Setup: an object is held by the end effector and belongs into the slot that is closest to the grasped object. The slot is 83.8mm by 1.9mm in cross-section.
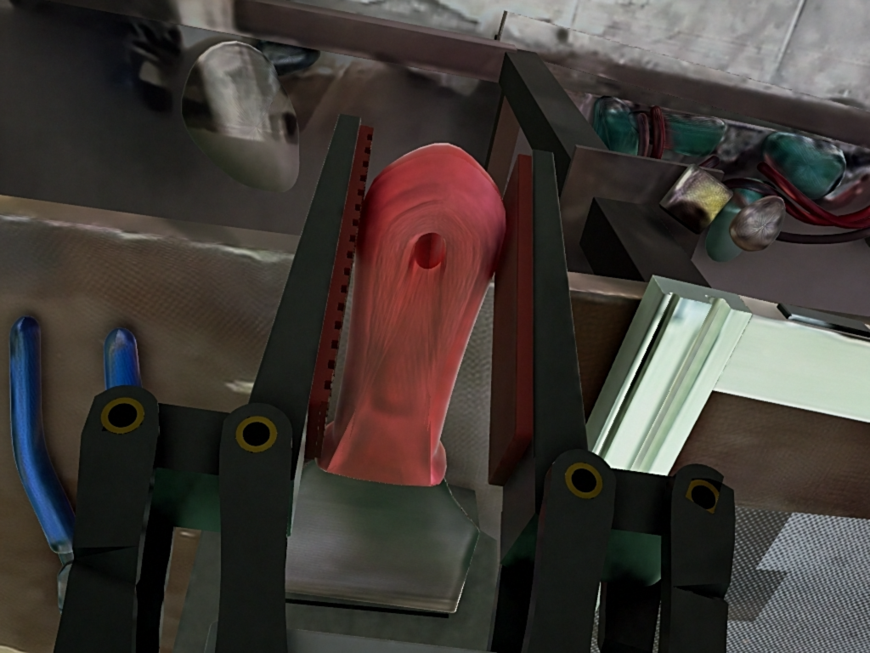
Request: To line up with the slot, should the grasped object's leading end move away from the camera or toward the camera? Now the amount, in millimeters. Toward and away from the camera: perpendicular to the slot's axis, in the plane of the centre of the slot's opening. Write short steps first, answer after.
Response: Leading end at [349, 598], slot at [346, 606]
Gap along the axis ≈ 14.3 mm
Pushed straight in, it lands at [346, 613]
Its miss has a component of 7.2 px toward the camera
Scale that way ≈ 2.45 px/mm
Offset = 7.2 / 2.45 = 2.9 mm
So: 2.9 mm away
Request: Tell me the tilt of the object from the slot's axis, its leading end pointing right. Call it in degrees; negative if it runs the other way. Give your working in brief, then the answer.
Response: Leading end at [349, 598]
50 mm back along its center line: [363, 536]
If it were straight, that would be at [363, 538]
The difference has a component of 0.9 px left
At about 2.93 px/mm, that's 0.9 / 2.93 = 0.3 mm
Its rear end leans asin(0.3 / 50) = 0° that way
So: 0
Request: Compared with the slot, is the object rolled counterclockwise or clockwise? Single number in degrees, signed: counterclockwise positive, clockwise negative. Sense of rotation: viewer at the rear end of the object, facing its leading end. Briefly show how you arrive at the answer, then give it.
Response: Across its leading end, its midline runs from [242, 585] to [454, 612]
Matched to the slot, that would run from [241, 588] to [454, 608]
So it's rolled about 2° clockwise
So: -2
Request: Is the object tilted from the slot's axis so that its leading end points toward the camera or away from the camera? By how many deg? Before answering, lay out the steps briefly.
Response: If it were straight, the object would be seen about 24° from end-on
It's seen about 24° from end-on
Its rear end leans 24 - 24 = 0°
So: 0°
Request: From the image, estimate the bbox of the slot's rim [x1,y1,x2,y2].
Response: [240, 595, 448, 617]
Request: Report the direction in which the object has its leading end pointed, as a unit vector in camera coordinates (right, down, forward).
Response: [-0.17, 0.67, 0.72]
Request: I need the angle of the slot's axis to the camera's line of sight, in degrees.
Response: 23
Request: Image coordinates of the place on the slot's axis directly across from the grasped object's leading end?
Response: [349, 591]
